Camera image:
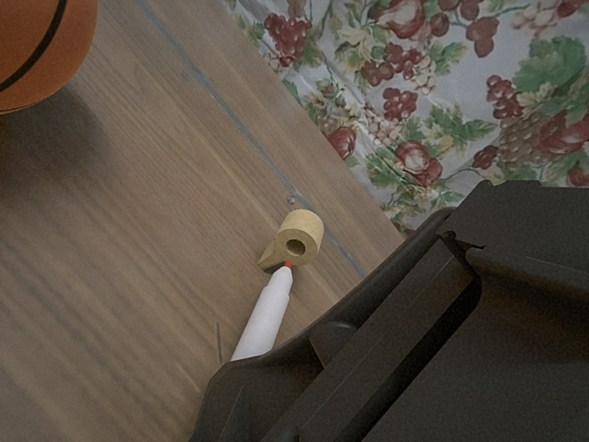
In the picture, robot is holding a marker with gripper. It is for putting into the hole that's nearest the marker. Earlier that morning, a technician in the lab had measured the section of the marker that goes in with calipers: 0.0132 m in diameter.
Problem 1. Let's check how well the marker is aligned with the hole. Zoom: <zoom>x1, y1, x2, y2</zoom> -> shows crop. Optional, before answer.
<zoom>240, 230, 340, 330</zoom>
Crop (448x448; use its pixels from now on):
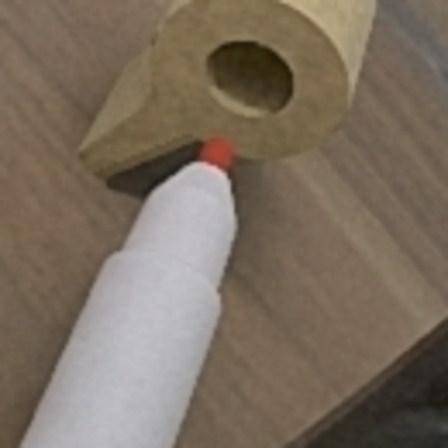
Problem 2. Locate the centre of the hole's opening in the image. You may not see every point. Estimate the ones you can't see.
[248, 79]
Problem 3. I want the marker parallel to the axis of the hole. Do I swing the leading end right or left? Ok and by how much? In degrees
0 degrees
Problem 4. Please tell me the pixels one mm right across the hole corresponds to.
6.5
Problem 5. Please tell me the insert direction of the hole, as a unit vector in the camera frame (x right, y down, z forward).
[0.23, -0.49, 0.84]
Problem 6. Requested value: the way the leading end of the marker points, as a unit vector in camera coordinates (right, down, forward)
[0.28, -0.62, 0.73]
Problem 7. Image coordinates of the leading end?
[223, 137]
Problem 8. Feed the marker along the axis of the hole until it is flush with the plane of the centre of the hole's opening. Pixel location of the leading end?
[243, 89]
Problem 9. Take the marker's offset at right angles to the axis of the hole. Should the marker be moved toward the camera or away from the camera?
toward the camera
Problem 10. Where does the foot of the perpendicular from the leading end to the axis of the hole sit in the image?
[229, 127]
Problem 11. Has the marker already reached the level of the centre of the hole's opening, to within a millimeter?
No
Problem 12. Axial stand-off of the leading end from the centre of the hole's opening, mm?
12.1 mm
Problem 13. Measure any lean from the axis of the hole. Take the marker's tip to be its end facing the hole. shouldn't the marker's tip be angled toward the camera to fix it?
no
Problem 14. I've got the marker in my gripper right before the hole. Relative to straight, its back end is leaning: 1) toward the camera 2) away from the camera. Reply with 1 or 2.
2
